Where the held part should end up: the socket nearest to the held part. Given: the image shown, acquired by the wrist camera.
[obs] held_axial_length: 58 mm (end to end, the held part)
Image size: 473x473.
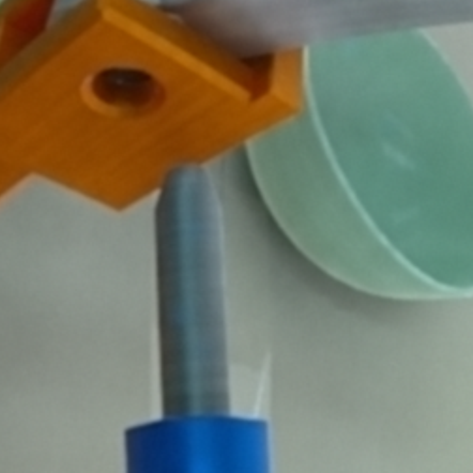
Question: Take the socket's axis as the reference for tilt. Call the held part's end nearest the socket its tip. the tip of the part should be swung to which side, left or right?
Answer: right
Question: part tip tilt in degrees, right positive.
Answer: -7
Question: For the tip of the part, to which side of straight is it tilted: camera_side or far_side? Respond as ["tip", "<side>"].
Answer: ["tip", "camera_side"]
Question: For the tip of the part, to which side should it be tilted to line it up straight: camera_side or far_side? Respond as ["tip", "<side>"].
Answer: ["tip", "far_side"]
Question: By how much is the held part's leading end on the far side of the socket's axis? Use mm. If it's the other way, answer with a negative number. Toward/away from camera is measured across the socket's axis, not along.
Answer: -2
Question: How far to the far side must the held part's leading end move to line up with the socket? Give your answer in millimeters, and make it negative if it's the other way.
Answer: 2
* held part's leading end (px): (186, 170)
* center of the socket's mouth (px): (123, 92)
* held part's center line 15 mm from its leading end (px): (192, 323)
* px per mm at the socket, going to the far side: 6.2
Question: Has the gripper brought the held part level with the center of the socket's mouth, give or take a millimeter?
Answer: no
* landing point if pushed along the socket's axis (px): (194, 88)
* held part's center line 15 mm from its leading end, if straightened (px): (172, 313)
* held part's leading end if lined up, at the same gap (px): (111, 173)
